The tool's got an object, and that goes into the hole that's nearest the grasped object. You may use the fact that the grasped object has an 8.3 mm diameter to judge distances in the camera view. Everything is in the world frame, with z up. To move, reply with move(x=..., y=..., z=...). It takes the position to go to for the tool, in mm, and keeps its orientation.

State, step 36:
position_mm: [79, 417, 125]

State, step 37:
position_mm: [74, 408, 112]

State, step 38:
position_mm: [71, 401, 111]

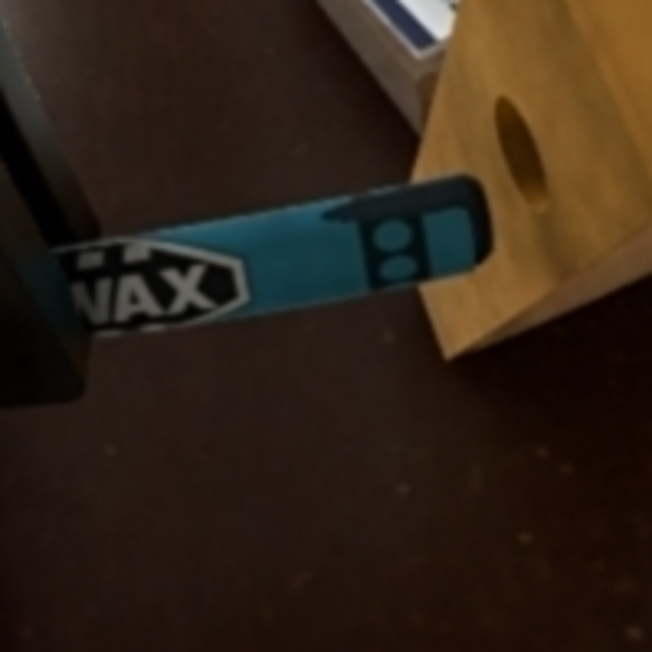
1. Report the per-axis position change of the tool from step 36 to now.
[-8, -16, -14]
